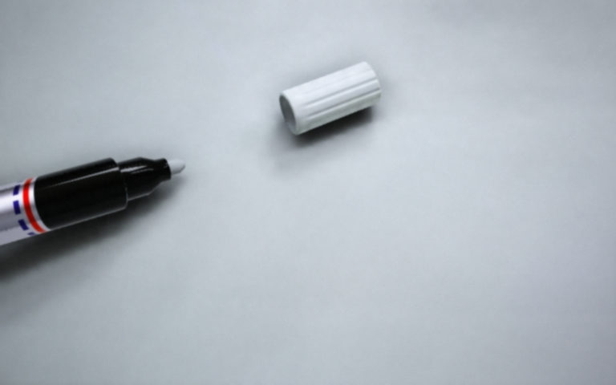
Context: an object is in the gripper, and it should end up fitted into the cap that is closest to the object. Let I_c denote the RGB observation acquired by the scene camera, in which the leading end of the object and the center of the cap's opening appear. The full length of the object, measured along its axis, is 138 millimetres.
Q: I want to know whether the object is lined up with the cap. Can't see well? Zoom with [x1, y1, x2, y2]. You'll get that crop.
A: [0, 0, 320, 320]
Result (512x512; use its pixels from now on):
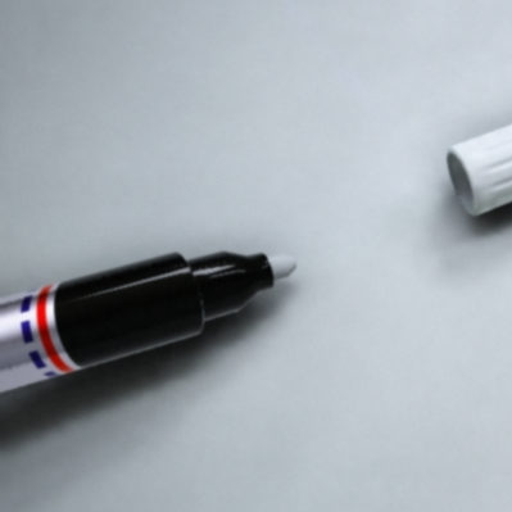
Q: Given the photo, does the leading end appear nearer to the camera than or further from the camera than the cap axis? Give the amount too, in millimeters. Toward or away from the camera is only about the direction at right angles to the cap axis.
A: Further, 0.7 mm
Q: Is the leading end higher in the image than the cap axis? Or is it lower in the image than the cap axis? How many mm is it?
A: Lower, 2.9 mm
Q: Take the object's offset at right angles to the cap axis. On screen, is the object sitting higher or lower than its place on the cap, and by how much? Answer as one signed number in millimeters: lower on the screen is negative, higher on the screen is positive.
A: -2.9 mm
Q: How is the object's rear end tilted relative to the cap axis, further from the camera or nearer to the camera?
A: Nearer
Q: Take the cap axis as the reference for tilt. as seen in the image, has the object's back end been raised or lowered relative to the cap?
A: it's been raised.
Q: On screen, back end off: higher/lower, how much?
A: Higher, 5°
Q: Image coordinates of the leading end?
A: (296, 262)
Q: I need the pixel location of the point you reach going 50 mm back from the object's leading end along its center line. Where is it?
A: (27, 337)
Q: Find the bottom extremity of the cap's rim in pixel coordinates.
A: (472, 211)
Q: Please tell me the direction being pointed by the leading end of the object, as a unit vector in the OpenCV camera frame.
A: [0.87, -0.27, 0.41]
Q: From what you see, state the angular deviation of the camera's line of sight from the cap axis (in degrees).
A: 75°
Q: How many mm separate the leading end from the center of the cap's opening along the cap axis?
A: 33.6 mm
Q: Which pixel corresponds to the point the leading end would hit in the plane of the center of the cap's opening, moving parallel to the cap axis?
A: (465, 197)
